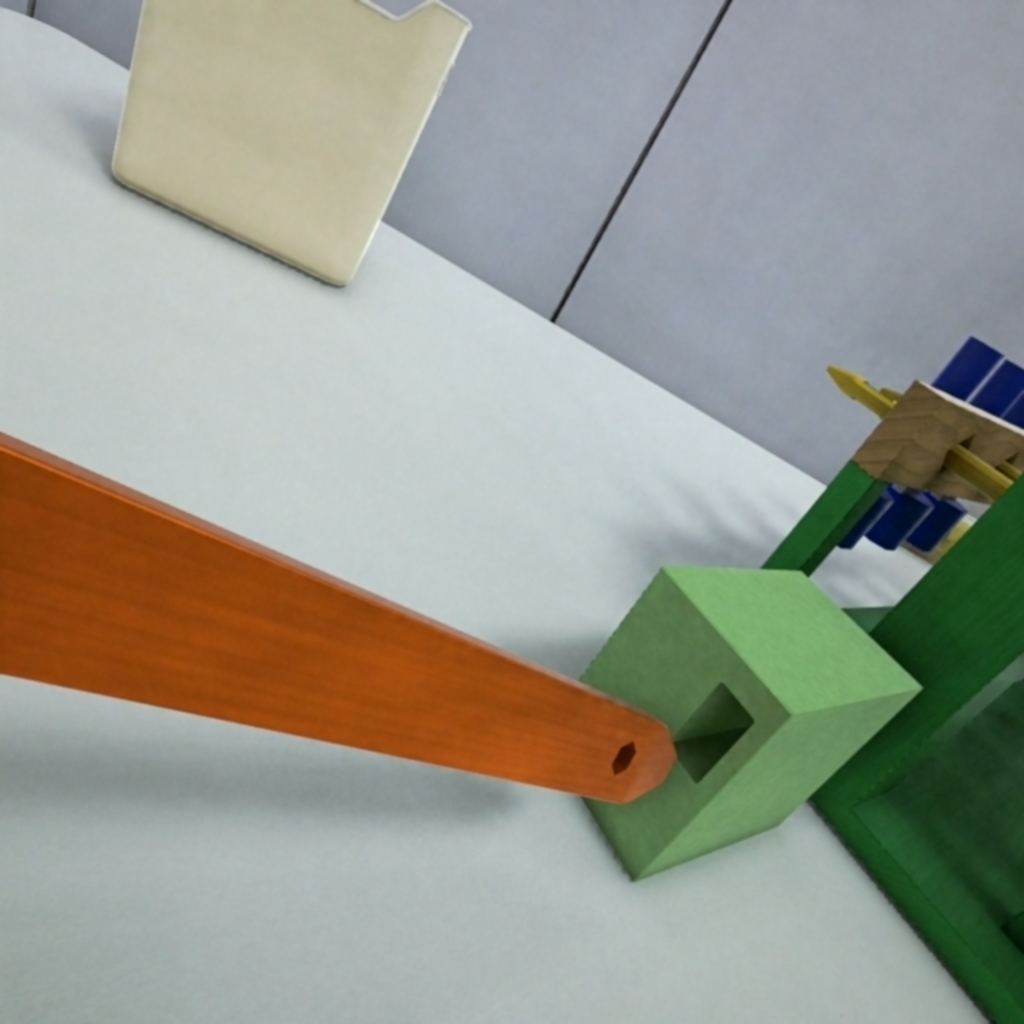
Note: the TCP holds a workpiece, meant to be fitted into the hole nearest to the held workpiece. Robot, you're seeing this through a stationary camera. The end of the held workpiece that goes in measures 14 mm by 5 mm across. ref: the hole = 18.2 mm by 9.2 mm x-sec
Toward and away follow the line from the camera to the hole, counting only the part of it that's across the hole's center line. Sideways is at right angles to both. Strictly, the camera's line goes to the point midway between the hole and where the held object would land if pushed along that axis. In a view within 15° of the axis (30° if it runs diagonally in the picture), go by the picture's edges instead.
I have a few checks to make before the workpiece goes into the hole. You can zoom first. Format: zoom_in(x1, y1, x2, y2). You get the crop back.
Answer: zoom_in(420, 420, 900, 900)
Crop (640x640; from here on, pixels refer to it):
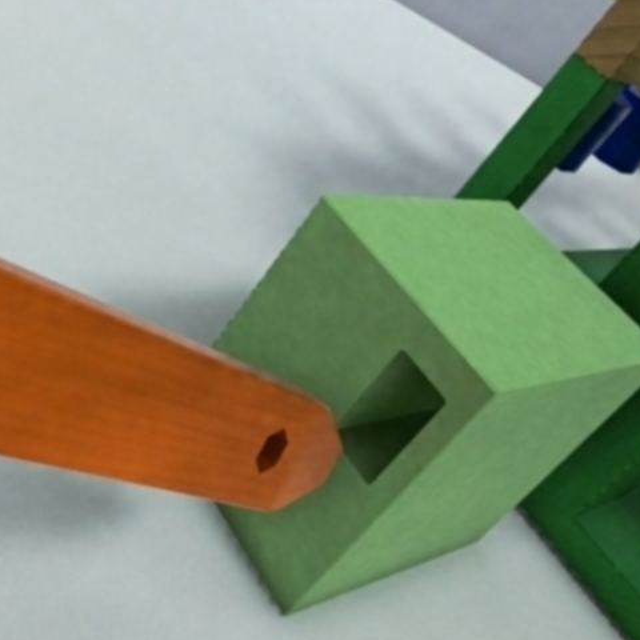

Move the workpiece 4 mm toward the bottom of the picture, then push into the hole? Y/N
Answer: No. That move goes the wrong way. Swing the workpiece's rear end 12° toward the bottom of the picture and 17° further from the camera, pivoting on its leading end. Twist it 21° clockwise, as seen from its rear end. Move the workpiece 4 mm toward the top of the picture. Then push it straight in.
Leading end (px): [329, 462]
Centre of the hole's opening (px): [385, 417]
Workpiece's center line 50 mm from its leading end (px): [104, 390]
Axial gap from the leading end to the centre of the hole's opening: 14 mm
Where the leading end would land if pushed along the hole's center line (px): [392, 447]
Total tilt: 21°
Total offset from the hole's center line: 4 mm
